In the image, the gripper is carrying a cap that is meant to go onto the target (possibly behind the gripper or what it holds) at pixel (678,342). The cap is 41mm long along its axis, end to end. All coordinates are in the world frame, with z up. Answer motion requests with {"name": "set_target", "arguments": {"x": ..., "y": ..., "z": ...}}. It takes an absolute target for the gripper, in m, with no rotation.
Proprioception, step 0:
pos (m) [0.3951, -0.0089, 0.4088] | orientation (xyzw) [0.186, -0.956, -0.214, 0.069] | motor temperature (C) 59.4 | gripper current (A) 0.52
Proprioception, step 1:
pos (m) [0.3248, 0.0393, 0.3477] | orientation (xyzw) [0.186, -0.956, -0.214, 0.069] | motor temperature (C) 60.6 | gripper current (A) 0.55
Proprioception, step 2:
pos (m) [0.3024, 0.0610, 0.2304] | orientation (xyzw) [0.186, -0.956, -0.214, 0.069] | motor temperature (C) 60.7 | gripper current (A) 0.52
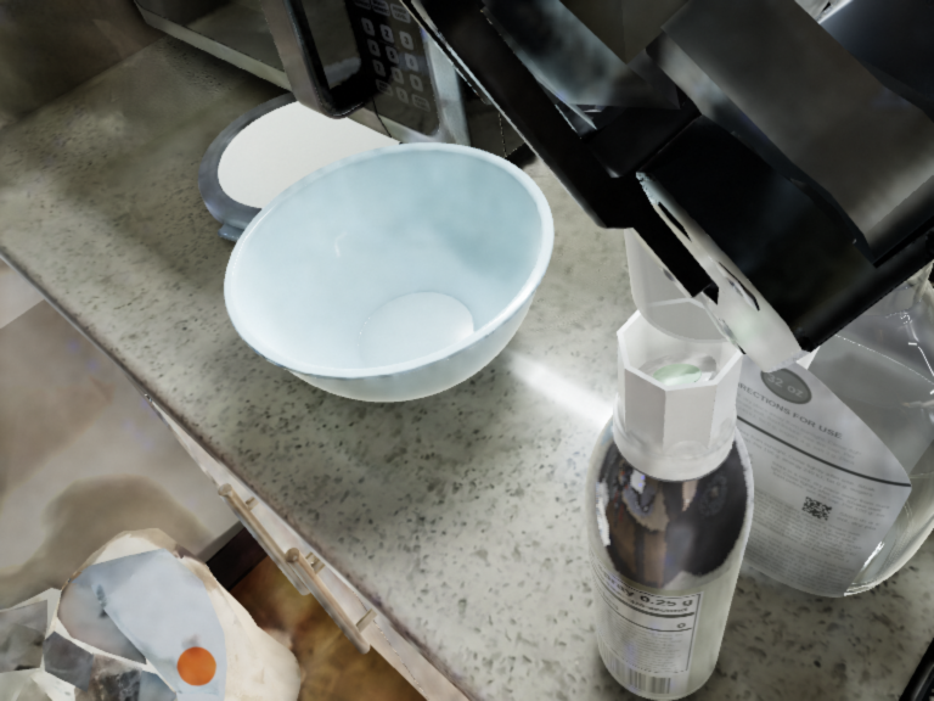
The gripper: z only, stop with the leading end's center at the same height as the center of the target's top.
{"name": "set_target", "arguments": {"x": 0.3024, "y": 0.0610, "z": 0.2156}}
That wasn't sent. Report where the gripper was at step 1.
[0.3248, 0.0393, 0.3477]
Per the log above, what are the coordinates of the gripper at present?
[0.3024, 0.0610, 0.2304]
